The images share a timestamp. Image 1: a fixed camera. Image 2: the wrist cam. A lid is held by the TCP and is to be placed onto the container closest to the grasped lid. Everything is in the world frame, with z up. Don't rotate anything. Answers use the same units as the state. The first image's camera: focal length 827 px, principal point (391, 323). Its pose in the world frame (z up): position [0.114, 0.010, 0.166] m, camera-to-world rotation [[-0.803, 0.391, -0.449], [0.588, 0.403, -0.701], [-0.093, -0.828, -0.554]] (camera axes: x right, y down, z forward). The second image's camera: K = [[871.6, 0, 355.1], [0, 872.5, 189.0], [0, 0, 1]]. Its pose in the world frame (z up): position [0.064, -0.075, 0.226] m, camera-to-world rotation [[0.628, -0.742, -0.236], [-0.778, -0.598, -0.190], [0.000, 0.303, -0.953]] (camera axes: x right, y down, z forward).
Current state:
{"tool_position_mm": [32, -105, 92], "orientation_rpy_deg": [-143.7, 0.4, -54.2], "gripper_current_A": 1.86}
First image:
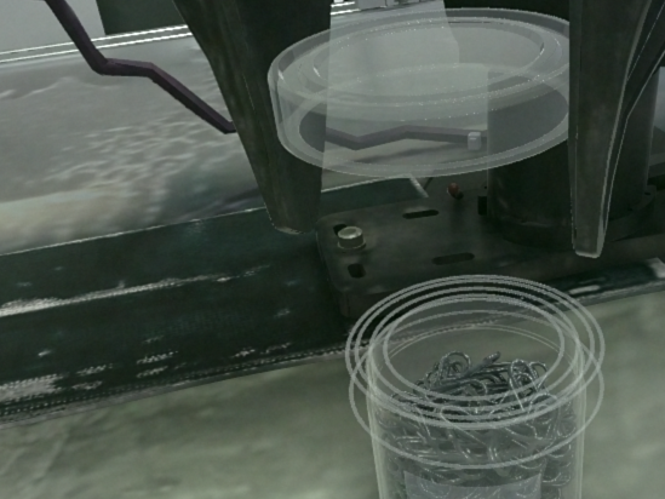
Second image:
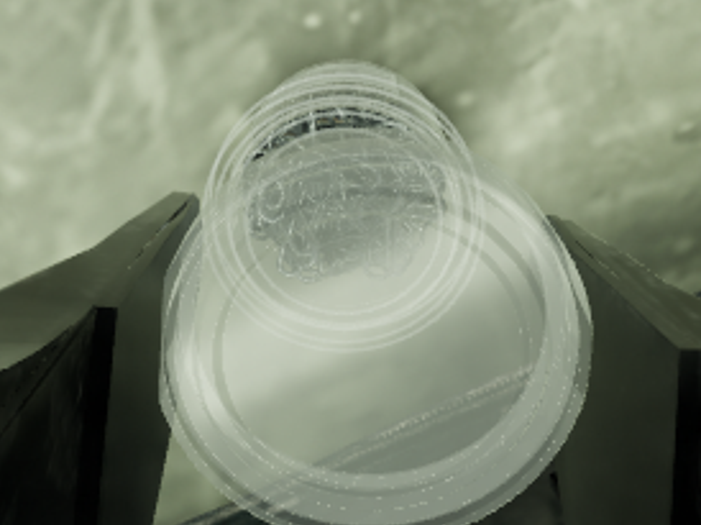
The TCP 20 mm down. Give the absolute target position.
[32, -105, 72]
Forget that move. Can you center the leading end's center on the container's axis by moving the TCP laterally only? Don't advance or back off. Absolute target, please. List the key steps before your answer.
Now at [32, -105, 92]
Move by [-7, 0, 0]
x: 32 - 7 = 25
y: -105 + 0 = -105
z: 92 + 0 = 92
Answer: [25, -105, 92]
